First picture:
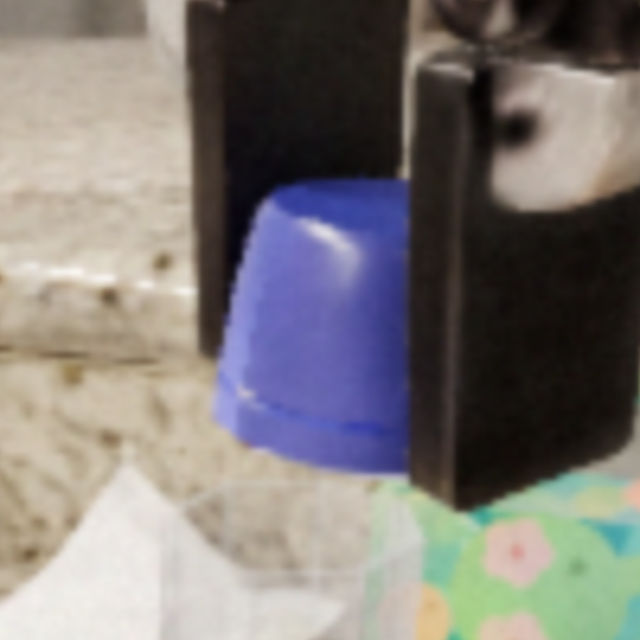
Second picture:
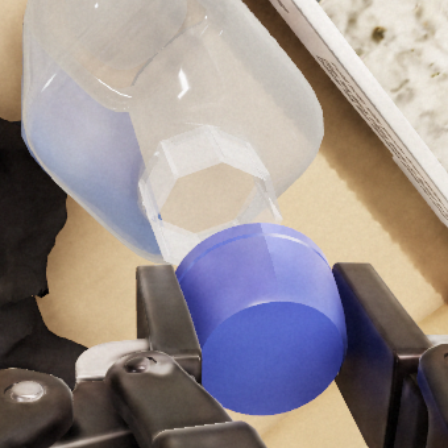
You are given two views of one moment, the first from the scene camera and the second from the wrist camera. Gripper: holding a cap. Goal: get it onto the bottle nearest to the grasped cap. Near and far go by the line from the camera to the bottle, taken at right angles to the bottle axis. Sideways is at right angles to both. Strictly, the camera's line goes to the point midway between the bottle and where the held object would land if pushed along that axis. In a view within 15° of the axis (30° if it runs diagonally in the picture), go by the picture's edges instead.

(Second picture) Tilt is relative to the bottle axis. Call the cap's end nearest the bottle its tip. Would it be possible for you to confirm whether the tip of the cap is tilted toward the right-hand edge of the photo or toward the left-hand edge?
It is tilted toward the right-hand edge.

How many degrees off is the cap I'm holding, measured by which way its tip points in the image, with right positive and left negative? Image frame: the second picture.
4°

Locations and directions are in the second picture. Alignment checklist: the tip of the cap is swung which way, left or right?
right

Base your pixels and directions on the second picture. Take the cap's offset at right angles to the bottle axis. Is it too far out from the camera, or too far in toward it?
Too far out from the camera, 15 mm.

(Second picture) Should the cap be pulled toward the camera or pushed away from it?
pulled

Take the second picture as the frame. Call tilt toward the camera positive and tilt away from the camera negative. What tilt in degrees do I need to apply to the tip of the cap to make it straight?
-3°

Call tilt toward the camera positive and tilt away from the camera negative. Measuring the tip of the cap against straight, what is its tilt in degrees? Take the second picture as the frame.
+3°

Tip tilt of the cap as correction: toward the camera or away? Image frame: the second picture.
As correction, the tip should be tilted 3° away from the camera.
